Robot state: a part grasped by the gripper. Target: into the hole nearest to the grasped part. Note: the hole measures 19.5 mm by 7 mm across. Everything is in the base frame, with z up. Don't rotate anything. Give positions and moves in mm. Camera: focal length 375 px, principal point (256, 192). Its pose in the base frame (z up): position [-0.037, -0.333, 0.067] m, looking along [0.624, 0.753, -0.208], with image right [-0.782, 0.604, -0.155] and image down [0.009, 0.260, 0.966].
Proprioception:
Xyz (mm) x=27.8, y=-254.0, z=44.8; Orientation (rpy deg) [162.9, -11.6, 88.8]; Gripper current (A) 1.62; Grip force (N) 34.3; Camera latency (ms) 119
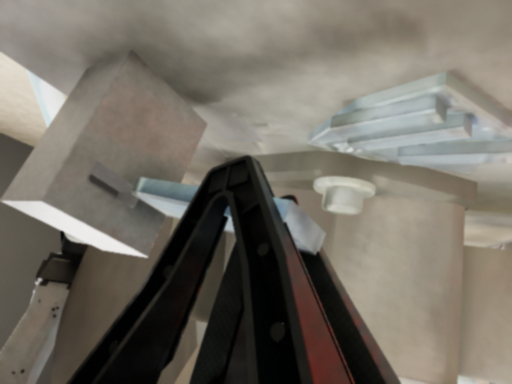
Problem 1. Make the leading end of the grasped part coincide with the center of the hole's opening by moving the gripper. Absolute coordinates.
x=31.6, y=-266.9, z=44.1
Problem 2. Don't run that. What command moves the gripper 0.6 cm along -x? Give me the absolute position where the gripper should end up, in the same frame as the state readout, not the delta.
x=21.8, y=-254.0, z=44.8
